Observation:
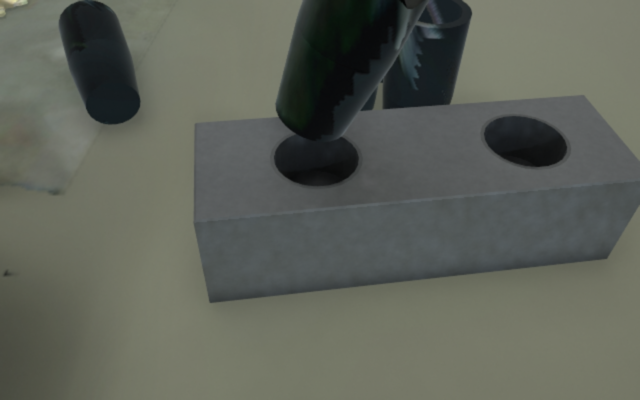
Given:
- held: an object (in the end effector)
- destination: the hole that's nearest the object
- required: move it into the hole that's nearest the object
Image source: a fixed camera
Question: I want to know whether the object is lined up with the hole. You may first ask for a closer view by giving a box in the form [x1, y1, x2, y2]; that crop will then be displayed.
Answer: [150, 0, 450, 300]
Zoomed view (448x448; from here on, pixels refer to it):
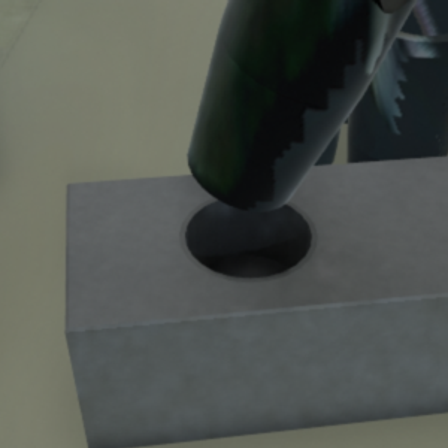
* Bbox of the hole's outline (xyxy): [184, 195, 311, 278]
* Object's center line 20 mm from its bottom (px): [285, 74]
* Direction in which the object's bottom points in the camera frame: [-0.34, 0.60, 0.73]
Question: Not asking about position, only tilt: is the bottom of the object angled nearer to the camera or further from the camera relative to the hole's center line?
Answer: Further
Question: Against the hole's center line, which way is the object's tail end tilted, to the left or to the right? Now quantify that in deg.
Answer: 18° right
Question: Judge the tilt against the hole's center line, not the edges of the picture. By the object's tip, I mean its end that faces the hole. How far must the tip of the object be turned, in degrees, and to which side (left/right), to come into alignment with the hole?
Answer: 18 degrees, right
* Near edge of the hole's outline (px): [247, 278]
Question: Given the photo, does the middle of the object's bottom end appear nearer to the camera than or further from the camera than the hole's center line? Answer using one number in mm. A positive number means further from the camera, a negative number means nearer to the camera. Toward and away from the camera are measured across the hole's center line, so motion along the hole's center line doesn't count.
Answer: +1.3
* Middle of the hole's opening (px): [248, 234]
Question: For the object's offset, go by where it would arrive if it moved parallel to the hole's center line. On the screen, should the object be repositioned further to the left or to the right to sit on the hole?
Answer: It should be repositioned further to the right.
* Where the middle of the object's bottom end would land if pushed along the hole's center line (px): [240, 229]
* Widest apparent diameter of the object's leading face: 115 px
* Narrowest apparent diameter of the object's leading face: 73 px
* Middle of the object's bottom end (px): [241, 169]
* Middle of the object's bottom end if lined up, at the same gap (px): [249, 174]
